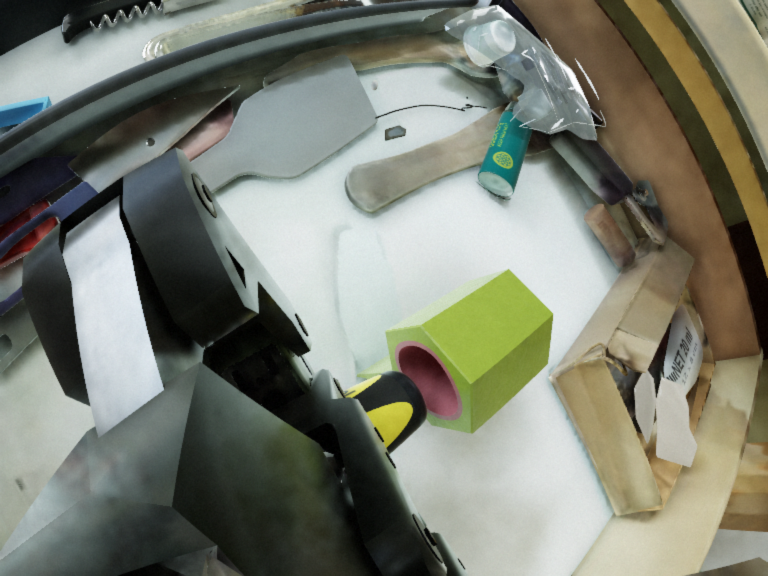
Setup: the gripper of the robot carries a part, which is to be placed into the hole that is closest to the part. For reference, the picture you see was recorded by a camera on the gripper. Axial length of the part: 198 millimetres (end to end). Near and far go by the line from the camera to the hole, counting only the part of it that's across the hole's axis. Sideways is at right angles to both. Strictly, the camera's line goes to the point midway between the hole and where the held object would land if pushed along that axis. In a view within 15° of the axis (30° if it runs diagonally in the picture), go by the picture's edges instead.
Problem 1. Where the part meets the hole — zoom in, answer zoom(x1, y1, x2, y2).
zoom(350, 320, 510, 480)
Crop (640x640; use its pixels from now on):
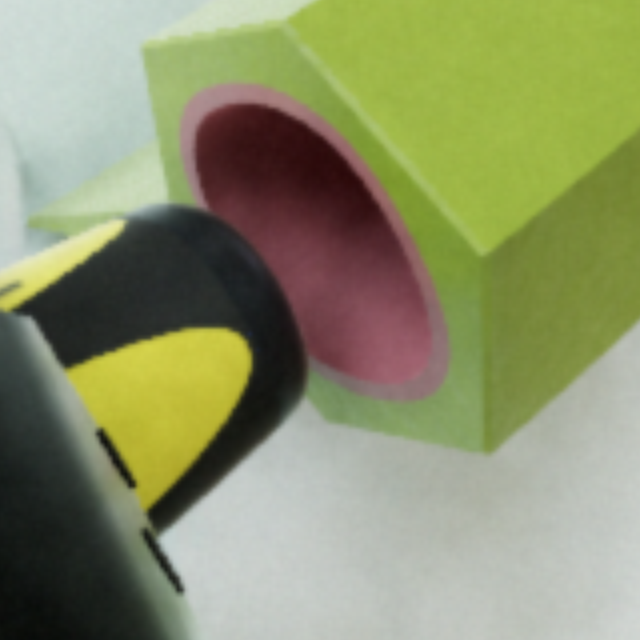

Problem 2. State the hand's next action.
Shift the part 9.7 mm to the near side. Then push it straight in.

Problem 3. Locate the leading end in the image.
(248, 287)

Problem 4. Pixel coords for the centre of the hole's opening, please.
(306, 247)

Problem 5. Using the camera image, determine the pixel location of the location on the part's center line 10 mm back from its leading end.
(163, 345)

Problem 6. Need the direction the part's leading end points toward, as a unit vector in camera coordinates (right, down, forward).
[0.78, -0.40, 0.48]

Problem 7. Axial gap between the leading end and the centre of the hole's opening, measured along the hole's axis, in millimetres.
2.3 mm

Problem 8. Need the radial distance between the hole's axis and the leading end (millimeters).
9.7
